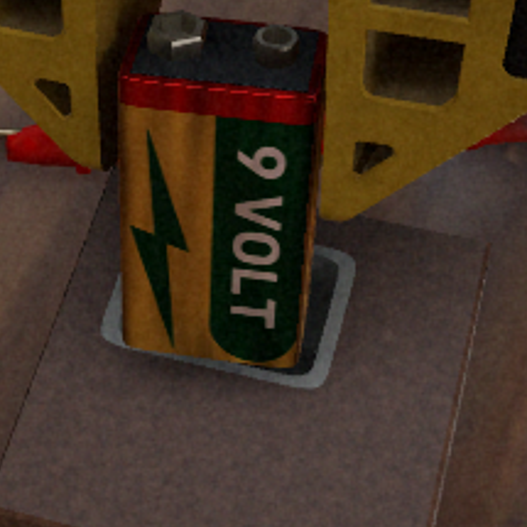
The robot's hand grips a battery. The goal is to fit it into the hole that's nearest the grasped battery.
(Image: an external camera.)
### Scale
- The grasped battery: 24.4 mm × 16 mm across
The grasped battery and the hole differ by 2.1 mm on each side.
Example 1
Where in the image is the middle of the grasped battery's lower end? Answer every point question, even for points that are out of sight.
(216, 322)

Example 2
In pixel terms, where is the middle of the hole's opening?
(229, 297)

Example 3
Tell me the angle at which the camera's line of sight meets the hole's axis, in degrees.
30 deg

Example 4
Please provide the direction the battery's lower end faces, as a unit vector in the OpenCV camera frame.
[-0.01, 0.78, 0.63]

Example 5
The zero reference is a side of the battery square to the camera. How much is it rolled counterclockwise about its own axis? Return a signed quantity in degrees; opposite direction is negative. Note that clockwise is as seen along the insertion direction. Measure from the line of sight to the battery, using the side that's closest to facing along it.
-7

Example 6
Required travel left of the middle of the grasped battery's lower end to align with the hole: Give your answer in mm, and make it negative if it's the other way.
-2.1

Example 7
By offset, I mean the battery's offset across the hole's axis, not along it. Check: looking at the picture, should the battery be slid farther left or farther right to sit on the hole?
Farther right

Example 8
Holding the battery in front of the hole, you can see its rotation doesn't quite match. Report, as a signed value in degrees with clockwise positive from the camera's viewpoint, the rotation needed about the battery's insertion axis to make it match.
+7 degrees

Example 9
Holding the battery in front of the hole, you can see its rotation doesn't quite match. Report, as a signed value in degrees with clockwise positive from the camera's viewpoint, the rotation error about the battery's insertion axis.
-7 degrees

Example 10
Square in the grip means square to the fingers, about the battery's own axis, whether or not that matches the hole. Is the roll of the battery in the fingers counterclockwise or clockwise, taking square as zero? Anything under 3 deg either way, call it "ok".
Counterclockwise

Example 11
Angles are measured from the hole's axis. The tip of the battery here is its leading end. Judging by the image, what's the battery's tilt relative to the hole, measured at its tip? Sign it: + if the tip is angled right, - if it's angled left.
-5°

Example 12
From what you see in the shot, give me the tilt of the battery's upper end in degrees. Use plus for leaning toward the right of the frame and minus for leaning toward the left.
5°

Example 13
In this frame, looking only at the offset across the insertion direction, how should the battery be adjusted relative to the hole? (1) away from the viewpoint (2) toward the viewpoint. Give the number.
1

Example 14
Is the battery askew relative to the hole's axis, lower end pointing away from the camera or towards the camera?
Towards

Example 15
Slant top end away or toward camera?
toward
